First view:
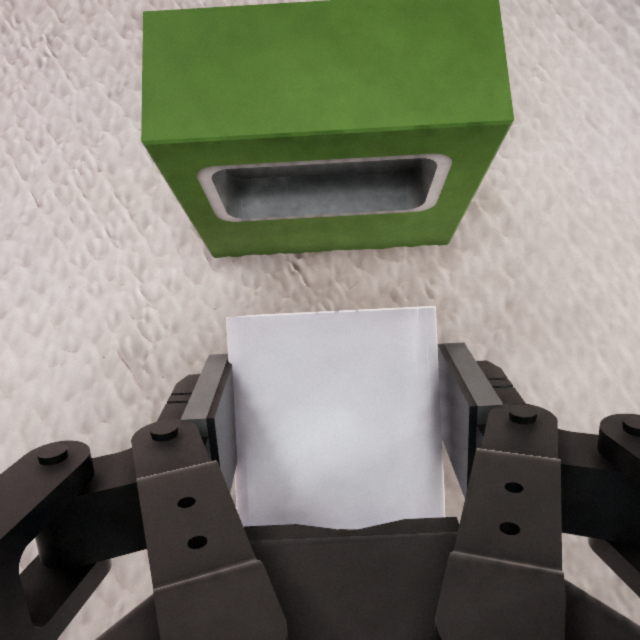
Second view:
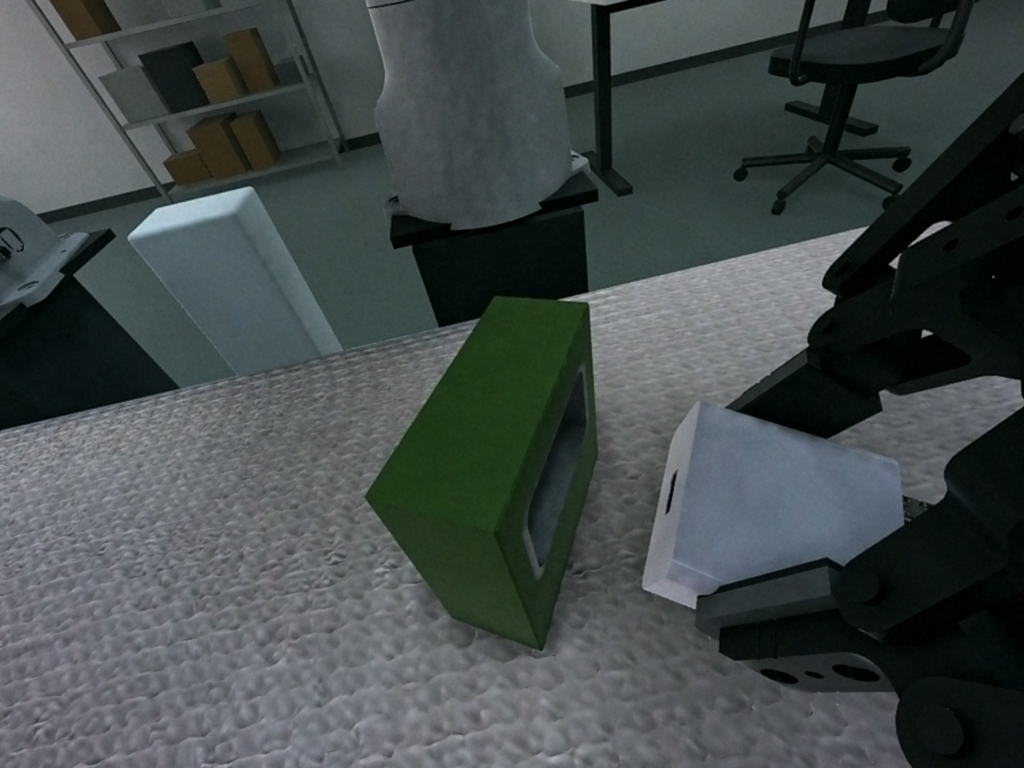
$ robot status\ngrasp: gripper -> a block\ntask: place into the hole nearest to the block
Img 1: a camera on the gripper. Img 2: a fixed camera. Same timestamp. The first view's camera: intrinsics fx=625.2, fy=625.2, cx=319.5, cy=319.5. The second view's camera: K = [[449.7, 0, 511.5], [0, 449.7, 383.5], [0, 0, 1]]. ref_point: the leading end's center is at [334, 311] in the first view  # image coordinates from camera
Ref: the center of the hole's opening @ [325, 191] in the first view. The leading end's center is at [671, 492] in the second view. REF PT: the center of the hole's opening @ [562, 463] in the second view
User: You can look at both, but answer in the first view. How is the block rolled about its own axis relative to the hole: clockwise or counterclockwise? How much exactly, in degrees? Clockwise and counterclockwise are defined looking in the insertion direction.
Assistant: counterclockwise, 10 deg
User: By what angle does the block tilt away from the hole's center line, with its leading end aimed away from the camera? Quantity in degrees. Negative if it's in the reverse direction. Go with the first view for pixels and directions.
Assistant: -14
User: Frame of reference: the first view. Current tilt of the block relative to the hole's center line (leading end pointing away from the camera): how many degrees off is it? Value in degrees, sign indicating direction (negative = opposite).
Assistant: -14
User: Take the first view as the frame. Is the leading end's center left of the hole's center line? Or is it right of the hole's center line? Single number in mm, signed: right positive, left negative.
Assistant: +0.6
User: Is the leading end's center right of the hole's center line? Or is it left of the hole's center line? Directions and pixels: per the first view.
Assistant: right
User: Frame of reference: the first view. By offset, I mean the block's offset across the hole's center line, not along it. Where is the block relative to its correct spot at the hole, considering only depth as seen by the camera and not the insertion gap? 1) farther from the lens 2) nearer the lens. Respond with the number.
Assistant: 1
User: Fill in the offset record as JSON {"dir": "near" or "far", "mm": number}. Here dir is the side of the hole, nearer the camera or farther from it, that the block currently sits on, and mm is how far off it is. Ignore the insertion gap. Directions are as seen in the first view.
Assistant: {"dir": "far", "mm": 4.1}
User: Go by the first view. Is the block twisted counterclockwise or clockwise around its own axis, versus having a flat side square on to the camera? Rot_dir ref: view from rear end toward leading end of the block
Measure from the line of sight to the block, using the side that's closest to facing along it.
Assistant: counterclockwise
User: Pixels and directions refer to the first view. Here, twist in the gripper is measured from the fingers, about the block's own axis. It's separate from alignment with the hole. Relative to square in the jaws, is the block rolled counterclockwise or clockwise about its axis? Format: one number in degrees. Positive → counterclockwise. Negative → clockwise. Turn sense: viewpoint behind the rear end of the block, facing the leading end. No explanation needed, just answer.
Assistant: +10
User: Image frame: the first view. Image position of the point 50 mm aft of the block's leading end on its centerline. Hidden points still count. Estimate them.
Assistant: [344, 512]
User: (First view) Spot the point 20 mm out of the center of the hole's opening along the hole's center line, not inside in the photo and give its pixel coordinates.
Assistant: [329, 267]
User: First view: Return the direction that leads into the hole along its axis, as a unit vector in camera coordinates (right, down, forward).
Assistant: [-0.05, -0.98, 0.22]
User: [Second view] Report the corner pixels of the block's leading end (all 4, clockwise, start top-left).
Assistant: [701, 394], [669, 575], [640, 591], [672, 435]
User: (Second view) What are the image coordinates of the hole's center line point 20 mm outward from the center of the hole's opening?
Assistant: [633, 478]
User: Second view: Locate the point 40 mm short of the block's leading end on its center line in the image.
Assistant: [827, 546]
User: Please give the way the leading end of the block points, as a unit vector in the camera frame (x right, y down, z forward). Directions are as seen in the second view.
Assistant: [-0.94, -0.30, 0.19]
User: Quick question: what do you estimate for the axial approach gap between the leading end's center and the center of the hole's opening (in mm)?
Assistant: 30.1 mm
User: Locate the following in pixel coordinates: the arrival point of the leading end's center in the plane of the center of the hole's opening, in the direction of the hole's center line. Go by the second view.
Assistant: [564, 470]
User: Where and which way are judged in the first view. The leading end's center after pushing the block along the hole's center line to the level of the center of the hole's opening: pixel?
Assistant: [327, 197]
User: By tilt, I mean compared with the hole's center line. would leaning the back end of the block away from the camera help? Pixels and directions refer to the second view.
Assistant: no
